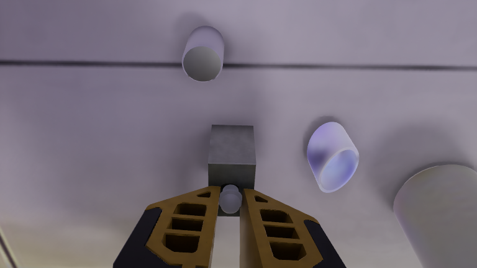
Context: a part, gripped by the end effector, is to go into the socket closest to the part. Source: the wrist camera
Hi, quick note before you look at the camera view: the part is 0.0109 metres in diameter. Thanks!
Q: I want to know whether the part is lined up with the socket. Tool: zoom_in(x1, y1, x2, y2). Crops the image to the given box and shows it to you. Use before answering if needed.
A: zoom_in(180, 150, 280, 250)
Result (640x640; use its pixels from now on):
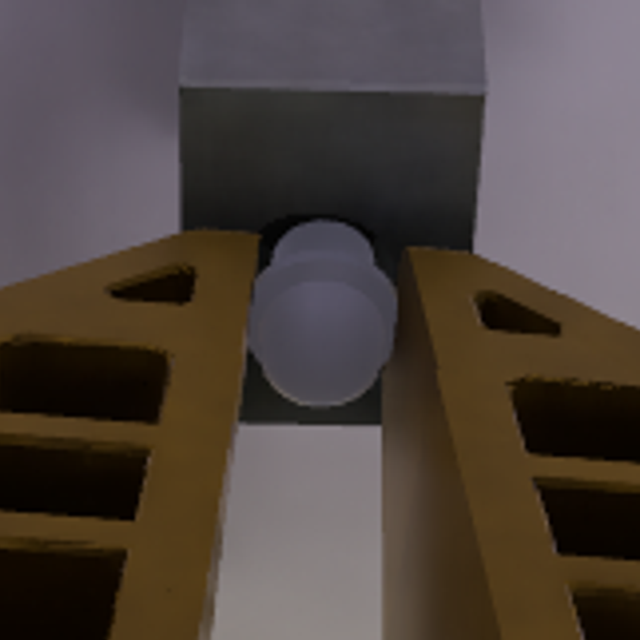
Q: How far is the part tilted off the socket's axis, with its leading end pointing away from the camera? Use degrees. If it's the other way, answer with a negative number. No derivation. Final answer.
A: 7
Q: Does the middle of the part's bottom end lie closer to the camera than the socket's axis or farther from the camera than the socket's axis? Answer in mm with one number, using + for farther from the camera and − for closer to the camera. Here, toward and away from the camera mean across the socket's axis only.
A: -1.7
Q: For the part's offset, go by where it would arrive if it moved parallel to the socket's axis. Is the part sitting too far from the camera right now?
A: No
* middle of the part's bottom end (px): (323, 263)
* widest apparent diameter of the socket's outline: 161 px
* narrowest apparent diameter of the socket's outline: 120 px
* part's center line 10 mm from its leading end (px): (321, 349)
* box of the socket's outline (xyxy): [233, 214, 394, 333]
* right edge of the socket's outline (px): (394, 276)
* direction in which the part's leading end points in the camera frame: [-0.01, -0.45, 0.89]
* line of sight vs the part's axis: 36°
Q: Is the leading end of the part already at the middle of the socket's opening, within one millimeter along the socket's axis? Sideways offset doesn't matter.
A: yes
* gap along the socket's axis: 0.6 mm
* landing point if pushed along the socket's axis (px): (323, 257)
